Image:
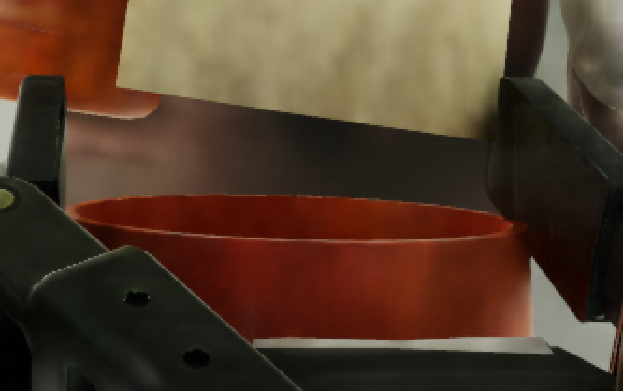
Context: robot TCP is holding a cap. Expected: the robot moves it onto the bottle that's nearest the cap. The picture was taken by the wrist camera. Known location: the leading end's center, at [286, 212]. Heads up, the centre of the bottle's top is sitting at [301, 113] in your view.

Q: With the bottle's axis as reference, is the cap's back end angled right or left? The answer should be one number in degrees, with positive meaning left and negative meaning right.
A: -7
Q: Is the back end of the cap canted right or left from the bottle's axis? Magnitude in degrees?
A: 7° right
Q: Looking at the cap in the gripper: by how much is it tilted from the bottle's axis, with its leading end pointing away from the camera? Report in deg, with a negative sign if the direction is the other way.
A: 0
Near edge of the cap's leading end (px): [282, 240]
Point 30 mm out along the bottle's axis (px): [281, 280]
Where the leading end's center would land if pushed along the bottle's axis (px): [298, 114]
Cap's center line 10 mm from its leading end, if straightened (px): [279, 274]
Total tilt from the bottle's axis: 7°
